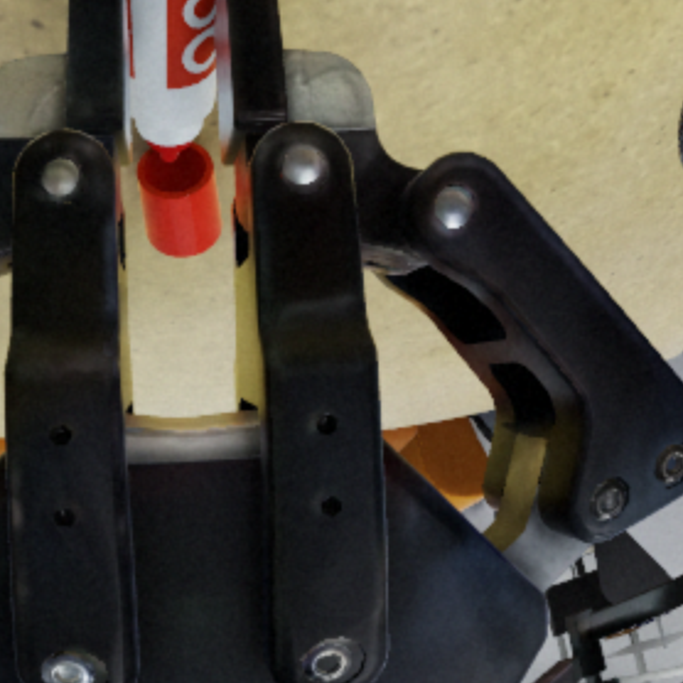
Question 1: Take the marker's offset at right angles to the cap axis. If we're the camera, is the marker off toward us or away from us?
toward us
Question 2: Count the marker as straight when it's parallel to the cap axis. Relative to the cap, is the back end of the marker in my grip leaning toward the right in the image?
Yes
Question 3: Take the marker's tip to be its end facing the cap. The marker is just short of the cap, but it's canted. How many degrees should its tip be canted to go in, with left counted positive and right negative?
-6°
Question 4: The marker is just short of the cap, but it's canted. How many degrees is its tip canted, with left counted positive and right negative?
+6°
